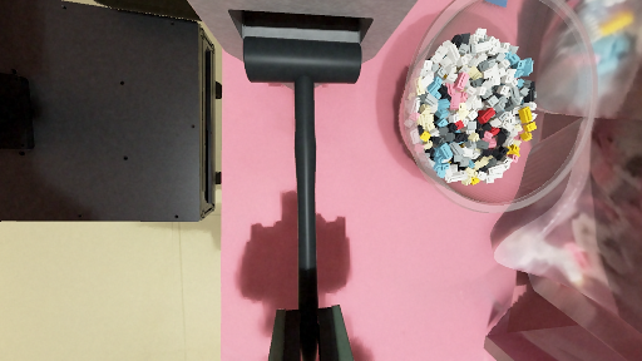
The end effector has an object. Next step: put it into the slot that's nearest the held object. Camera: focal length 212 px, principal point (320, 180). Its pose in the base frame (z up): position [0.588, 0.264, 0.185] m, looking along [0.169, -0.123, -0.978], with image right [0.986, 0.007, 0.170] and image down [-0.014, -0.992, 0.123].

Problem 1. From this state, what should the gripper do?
Shift the object 7.1 mm towards the camera. Then push it straight in.
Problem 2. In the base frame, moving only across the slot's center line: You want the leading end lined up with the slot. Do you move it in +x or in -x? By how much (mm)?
0.8 mm -x
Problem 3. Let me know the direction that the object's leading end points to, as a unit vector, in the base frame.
[-0.02, 1.00, 0.01]
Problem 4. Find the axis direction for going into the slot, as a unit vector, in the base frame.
[-0.02, 1.00, 0.00]
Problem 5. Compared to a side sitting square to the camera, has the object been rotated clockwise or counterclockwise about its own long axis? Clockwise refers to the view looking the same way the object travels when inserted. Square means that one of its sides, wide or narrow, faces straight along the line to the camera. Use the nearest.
Clockwise
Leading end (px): (303, 40)
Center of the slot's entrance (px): (303, 30)
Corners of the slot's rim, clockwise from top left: (226, 9), (375, 17), (359, 46), (243, 41)
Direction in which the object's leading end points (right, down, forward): [-0.01, -0.99, -0.14]
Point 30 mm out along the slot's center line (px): (304, 102)
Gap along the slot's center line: 0.7 mm
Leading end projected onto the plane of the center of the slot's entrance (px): (303, 39)
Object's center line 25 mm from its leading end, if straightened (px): (304, 96)
